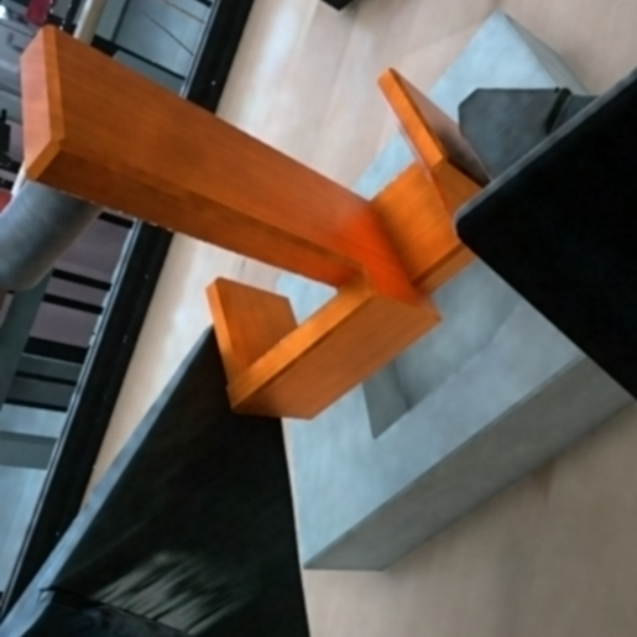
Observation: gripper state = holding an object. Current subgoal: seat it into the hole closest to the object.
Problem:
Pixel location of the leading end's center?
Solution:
(390, 281)
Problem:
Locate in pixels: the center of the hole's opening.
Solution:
(444, 298)
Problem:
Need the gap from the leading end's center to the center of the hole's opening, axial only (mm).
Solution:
13.0
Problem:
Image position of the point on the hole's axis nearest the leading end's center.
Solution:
(389, 279)
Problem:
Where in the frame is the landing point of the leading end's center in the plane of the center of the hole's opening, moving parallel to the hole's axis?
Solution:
(445, 300)
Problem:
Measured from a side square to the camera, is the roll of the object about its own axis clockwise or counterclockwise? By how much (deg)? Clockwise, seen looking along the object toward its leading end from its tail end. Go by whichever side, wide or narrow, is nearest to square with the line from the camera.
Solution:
35° clockwise
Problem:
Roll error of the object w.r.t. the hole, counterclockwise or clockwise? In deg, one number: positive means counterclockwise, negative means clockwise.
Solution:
2
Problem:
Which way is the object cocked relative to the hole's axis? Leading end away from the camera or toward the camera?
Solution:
Away
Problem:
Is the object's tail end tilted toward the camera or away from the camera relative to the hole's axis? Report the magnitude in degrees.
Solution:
17° toward
